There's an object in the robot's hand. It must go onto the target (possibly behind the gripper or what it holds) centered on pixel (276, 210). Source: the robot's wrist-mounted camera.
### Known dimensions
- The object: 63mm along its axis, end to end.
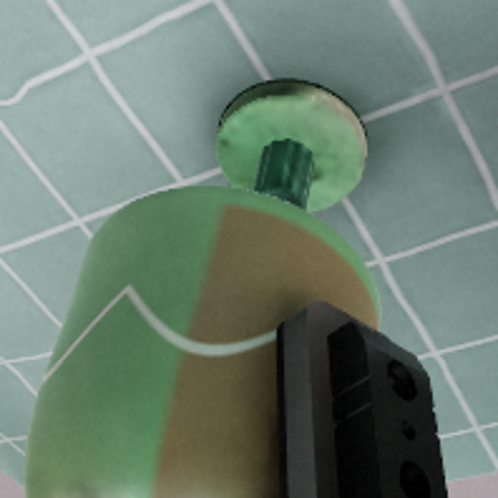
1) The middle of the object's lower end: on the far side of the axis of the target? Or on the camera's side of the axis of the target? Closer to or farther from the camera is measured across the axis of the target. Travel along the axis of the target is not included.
Camera's side
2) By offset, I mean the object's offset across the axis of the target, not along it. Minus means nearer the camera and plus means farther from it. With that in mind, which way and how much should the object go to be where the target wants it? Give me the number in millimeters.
+3.4 mm
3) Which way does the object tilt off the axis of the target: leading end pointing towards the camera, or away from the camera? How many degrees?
Away, 3.3°
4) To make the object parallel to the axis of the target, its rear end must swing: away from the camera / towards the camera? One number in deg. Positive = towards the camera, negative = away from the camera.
-3.3
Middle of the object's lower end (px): (228, 305)
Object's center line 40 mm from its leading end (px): (186, 472)
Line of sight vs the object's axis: 45.8°
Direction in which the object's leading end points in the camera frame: [0.15, -0.57, 0.81]
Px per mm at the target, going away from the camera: 3.2
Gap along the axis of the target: 34.8 mm
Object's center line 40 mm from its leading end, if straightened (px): (185, 478)
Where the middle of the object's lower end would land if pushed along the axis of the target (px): (255, 194)
